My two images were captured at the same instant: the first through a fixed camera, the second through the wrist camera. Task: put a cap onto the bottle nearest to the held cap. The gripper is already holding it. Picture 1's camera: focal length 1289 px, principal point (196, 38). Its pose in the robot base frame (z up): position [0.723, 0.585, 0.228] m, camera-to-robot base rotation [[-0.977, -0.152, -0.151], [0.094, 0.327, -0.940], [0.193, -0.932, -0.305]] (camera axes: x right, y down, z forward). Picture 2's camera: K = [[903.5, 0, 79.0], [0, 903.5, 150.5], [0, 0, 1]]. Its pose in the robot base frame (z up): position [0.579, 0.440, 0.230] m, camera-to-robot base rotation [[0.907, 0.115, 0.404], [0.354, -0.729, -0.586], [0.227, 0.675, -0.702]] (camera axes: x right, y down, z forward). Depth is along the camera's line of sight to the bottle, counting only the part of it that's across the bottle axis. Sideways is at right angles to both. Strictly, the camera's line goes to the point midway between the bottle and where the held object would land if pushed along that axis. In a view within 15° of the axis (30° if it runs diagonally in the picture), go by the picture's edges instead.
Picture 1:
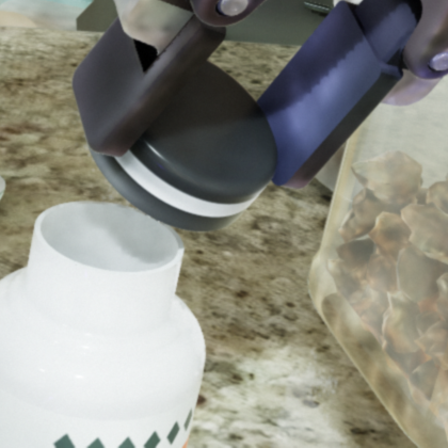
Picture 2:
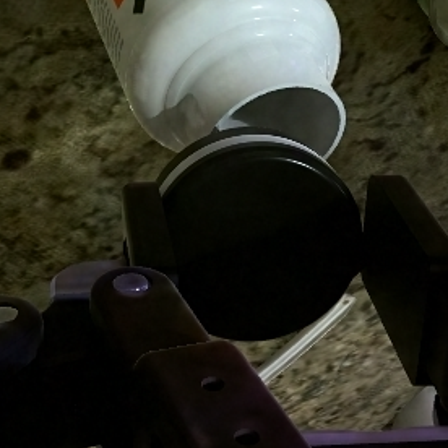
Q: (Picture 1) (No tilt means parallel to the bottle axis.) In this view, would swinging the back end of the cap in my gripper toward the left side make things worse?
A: No

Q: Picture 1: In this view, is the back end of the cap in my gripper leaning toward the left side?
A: No

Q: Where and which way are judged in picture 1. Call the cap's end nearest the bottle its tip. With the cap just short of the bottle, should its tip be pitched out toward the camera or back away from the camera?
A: Out toward the camera

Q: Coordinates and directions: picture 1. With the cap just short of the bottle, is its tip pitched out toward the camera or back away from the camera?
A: Back away from the camera

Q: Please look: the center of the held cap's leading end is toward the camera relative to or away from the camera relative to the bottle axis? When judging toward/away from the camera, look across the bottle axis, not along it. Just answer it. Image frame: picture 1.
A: away
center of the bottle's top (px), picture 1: (109, 236)
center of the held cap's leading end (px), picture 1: (166, 155)
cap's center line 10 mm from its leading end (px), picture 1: (190, 126)
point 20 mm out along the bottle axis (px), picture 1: (126, 149)
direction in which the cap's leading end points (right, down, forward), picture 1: [-0.51, 0.67, 0.53]
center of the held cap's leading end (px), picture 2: (243, 221)
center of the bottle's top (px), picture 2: (274, 140)
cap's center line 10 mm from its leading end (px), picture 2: (253, 242)
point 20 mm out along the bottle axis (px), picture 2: (313, 209)
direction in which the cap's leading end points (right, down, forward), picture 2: [-0.03, -0.32, 0.95]
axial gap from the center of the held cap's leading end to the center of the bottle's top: 15.8 mm
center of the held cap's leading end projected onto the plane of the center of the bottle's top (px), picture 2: (216, 167)
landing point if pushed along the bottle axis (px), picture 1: (152, 222)
